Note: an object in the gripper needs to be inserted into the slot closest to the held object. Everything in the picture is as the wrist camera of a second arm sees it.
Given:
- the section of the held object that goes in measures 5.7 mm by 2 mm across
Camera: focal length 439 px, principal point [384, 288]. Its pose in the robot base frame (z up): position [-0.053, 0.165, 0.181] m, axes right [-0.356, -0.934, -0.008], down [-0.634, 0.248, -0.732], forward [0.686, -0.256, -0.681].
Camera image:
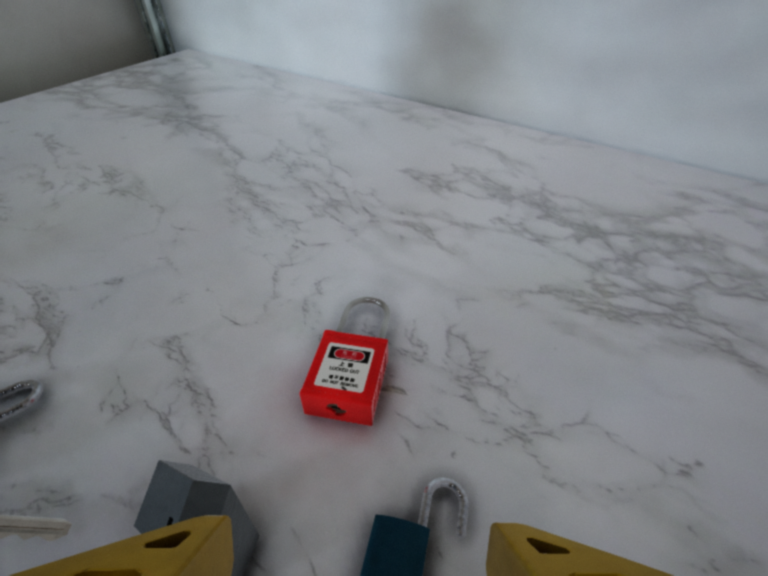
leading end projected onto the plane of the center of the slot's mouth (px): [171, 534]
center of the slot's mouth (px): [167, 529]
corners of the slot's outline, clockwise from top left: [169, 516], [173, 519], [165, 542], [161, 539]

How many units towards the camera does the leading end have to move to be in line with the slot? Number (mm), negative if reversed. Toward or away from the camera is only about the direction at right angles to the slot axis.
-3.7

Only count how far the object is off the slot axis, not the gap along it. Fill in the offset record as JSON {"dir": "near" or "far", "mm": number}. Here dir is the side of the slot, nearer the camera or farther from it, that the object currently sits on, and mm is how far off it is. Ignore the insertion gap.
{"dir": "near", "mm": 3.7}

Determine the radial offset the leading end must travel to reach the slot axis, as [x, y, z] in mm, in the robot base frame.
[2.9, 1.7, -1.9]
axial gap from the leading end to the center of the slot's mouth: 30.5 mm

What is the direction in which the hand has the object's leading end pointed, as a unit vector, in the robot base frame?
[-0.05, -0.69, -0.72]

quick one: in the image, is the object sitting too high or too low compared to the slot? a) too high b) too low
b

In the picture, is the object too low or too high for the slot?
It's too low in the picture.

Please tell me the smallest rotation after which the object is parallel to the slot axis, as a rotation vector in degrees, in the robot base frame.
[-1, 1, -1]
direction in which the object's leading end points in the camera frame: [0.67, 0.39, 0.63]
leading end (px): [69, 529]

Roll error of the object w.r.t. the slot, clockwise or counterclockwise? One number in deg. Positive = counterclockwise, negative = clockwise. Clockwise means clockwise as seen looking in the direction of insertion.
-9

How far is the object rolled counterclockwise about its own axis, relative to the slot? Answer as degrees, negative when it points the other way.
-9
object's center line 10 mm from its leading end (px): [28, 527]

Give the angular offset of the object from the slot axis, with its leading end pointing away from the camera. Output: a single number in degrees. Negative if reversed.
1
